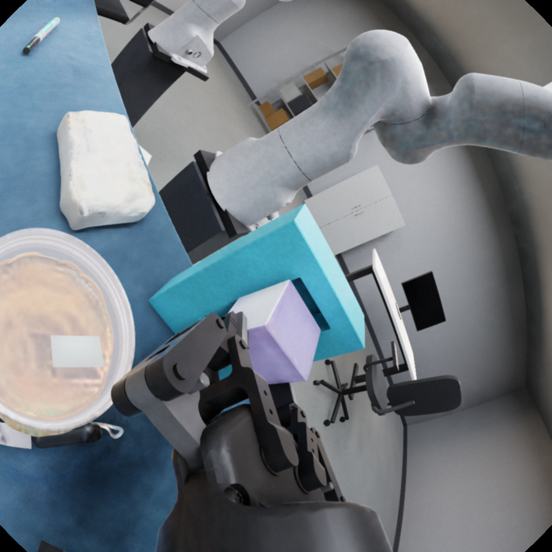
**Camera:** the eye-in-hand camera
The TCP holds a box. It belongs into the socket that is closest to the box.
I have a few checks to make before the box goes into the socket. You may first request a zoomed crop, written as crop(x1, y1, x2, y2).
crop(180, 180, 370, 370)
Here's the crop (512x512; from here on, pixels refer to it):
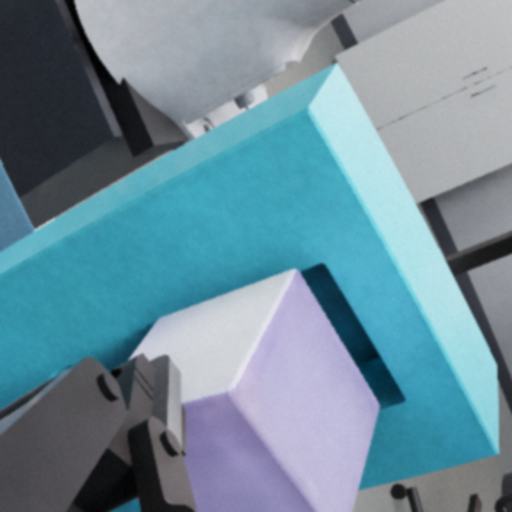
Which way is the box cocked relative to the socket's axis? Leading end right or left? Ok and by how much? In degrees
2.8° right
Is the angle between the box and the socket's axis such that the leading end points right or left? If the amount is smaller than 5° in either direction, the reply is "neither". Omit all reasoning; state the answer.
neither
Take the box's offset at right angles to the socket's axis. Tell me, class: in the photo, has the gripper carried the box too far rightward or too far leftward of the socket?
It has carried it too far leftward.
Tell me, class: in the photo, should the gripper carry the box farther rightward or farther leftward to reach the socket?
It should carry it farther rightward.
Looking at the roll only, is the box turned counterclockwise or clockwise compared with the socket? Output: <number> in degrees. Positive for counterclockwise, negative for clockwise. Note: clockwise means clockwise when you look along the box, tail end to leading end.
-0.2
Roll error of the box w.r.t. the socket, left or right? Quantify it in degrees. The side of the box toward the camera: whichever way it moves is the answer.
0.2° right
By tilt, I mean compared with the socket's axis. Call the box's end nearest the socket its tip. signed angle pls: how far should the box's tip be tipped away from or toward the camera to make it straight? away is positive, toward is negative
+2.7°
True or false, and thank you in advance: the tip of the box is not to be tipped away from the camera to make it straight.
False
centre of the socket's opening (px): x=291, y=362
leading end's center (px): x=268, y=360
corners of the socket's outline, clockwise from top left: x=176, y=321, x=323, y=261, x=407, y=401, x=265, y=441
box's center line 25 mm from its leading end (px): x=240, y=418
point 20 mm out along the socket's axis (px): x=275, y=406
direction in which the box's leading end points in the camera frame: [0.31, -0.51, 0.80]
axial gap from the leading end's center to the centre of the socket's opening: 2.4 mm
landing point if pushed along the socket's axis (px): x=270, y=355
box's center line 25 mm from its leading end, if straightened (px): x=245, y=417
